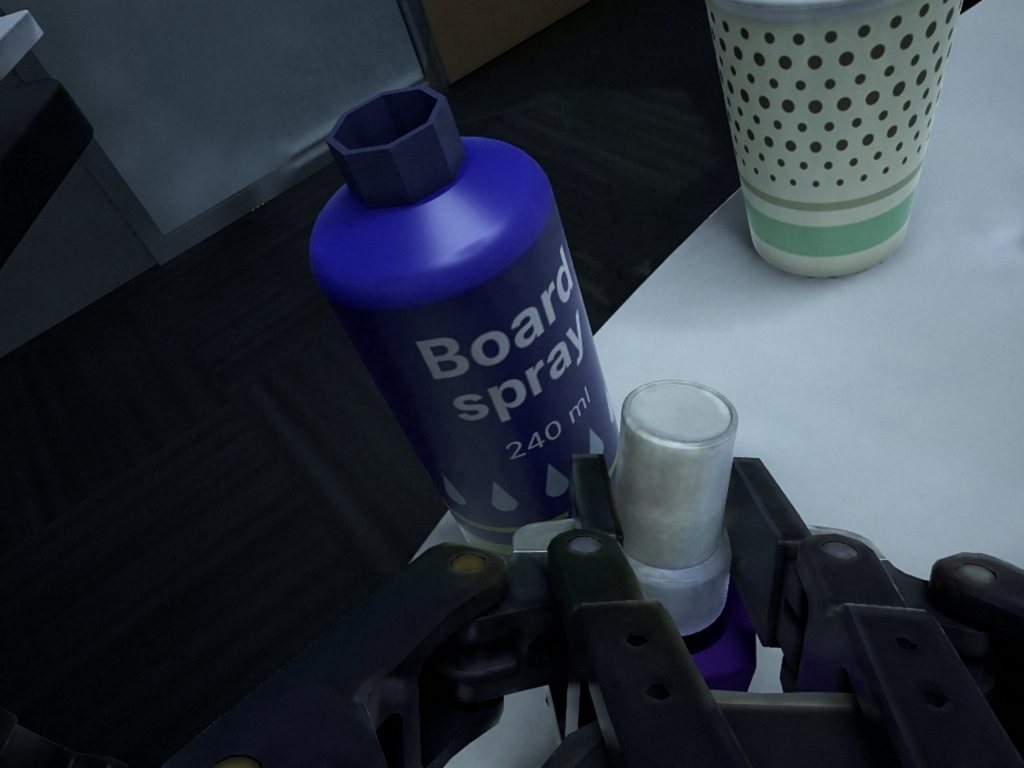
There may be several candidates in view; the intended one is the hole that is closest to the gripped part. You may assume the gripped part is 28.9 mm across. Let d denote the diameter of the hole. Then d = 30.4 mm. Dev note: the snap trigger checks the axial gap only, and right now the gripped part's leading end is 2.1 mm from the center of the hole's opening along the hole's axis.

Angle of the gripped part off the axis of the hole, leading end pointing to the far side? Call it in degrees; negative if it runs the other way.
0
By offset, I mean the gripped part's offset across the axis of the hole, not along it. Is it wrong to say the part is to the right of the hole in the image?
Yes
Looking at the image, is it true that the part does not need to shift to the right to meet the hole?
No
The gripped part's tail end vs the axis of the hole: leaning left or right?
Left
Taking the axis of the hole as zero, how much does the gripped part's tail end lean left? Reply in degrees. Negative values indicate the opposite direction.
4
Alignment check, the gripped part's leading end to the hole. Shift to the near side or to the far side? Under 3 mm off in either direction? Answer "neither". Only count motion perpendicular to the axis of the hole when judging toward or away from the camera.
neither
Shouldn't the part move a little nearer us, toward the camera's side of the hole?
Yes
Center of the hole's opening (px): [659, 597]
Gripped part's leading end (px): [658, 584]
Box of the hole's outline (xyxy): [590, 546, 730, 656]
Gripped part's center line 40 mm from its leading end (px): [676, 439]
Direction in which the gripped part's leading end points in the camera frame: [0.01, 0.83, 0.56]
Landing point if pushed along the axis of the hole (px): [656, 591]
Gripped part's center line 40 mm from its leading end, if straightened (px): [690, 442]
